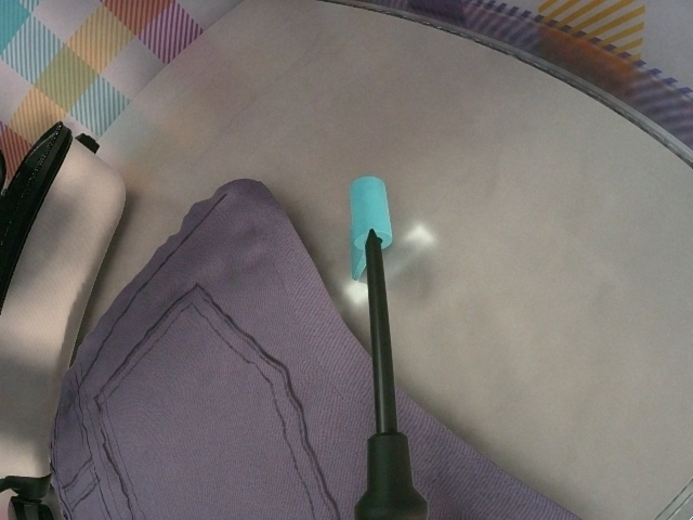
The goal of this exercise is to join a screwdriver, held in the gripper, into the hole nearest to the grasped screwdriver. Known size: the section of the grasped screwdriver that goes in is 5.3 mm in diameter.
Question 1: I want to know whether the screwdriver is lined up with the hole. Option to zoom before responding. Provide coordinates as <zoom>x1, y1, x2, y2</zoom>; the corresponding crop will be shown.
<zoom>310, 170, 440, 300</zoom>
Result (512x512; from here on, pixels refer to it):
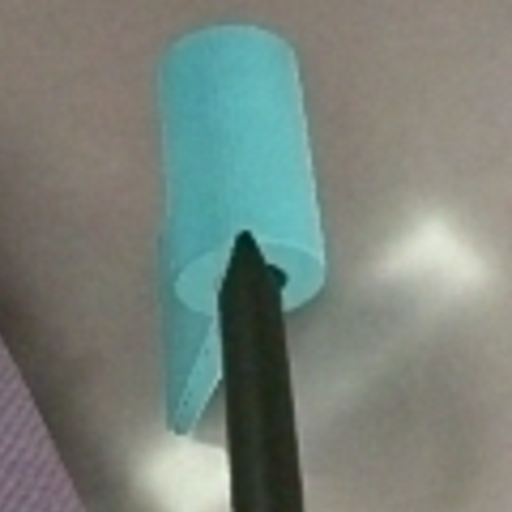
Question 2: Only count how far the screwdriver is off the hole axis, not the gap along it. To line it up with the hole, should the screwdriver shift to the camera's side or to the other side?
the other side
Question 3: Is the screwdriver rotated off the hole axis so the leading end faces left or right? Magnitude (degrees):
right, 1°
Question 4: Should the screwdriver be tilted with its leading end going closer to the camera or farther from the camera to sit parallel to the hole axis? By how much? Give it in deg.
closer, 12°
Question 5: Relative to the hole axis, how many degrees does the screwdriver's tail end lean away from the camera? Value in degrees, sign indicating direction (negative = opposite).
-12
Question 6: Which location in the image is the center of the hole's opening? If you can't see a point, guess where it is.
[250, 282]
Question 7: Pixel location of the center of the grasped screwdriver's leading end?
[244, 236]
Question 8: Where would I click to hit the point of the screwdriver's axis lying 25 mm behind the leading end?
[266, 483]
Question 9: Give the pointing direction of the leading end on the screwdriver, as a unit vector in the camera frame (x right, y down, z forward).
[-0.02, -0.78, 0.63]
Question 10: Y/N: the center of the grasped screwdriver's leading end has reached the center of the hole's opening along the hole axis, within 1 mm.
yes
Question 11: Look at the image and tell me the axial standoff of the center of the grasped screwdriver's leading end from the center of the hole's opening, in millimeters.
0.3 mm
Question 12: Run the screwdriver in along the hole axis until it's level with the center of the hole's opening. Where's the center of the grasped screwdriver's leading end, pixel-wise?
[244, 233]
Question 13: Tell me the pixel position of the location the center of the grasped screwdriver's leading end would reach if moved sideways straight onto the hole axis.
[250, 285]
